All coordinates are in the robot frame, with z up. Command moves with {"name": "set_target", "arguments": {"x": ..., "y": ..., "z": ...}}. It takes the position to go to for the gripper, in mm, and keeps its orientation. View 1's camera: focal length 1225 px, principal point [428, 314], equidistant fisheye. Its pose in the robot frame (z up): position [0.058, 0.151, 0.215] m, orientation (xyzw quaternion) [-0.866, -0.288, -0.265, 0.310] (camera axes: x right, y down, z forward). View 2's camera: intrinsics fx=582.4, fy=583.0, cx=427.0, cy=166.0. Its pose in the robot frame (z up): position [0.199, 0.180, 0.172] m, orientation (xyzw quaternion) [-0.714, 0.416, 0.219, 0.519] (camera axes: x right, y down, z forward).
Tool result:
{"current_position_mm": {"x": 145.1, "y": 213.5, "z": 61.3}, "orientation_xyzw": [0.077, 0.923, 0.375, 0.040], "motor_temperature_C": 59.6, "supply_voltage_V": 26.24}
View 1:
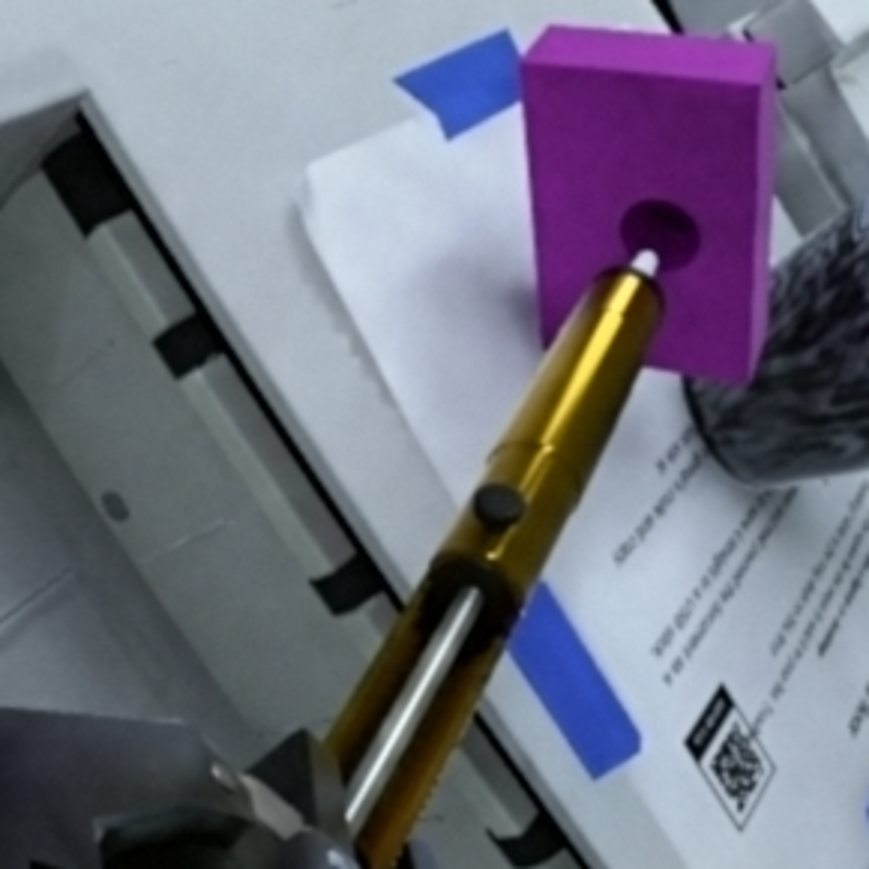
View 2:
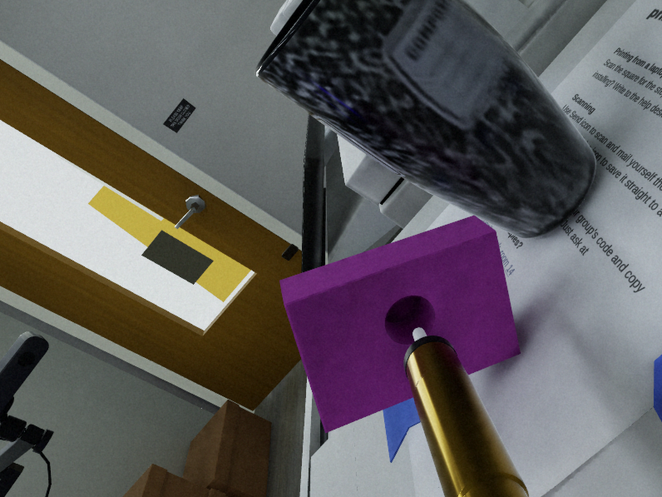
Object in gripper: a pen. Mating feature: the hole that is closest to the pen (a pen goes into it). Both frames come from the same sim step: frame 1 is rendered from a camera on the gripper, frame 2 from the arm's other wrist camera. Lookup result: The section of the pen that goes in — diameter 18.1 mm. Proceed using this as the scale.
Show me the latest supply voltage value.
26.24 V
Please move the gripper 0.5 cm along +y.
{"name": "set_target", "arguments": {"x": 145.1, "y": 218.5, "z": 61.3}}
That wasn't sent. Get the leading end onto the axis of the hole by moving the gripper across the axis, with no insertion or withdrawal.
{"name": "set_target", "arguments": {"x": 145.1, "y": 213.5, "z": 61.4}}
